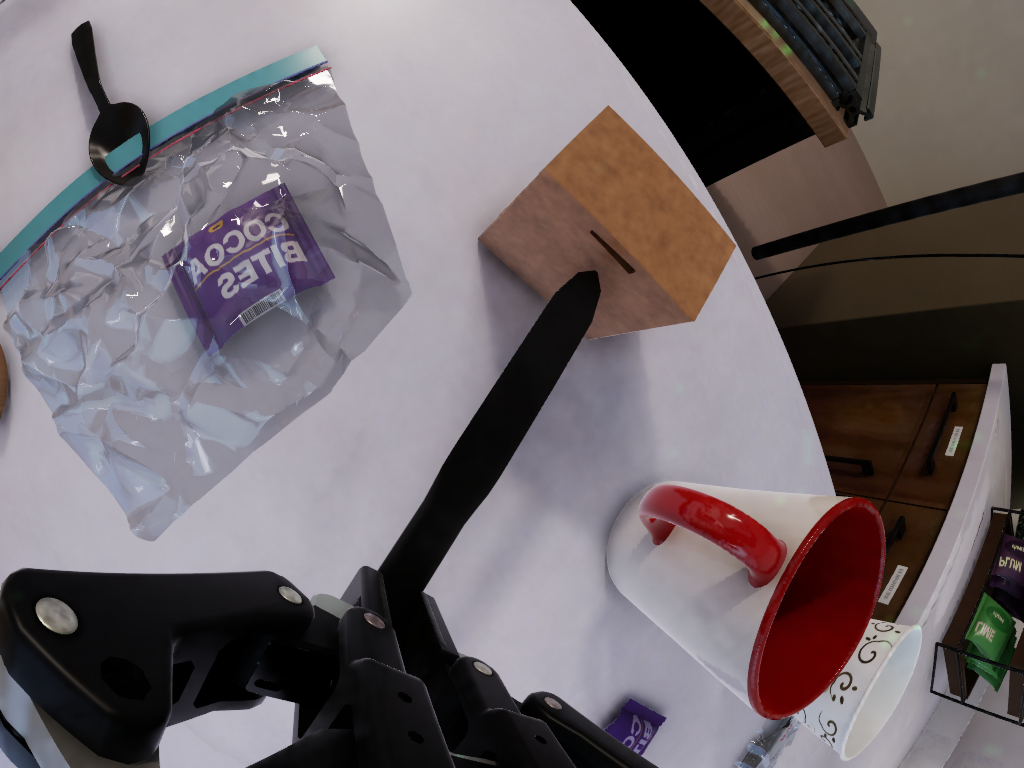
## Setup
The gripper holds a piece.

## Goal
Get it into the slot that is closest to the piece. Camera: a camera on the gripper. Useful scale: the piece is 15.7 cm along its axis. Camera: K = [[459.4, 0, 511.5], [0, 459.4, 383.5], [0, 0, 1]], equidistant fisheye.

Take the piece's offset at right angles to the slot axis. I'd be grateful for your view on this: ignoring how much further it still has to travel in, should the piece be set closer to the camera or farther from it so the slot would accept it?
closer
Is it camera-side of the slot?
No.
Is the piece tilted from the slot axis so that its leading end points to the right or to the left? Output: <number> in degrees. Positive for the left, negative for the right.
4
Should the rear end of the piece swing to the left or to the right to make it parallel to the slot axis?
Left
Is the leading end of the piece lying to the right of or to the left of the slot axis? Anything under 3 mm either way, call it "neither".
neither
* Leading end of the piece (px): [596, 271]
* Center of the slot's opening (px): [611, 252]
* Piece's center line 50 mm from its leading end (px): [517, 395]
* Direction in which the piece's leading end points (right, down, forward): [0.53, -0.82, 0.20]
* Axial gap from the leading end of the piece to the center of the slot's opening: 3.1 mm
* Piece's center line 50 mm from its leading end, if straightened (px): [508, 388]
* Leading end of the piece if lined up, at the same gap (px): [606, 259]
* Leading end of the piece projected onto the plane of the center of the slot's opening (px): [601, 265]
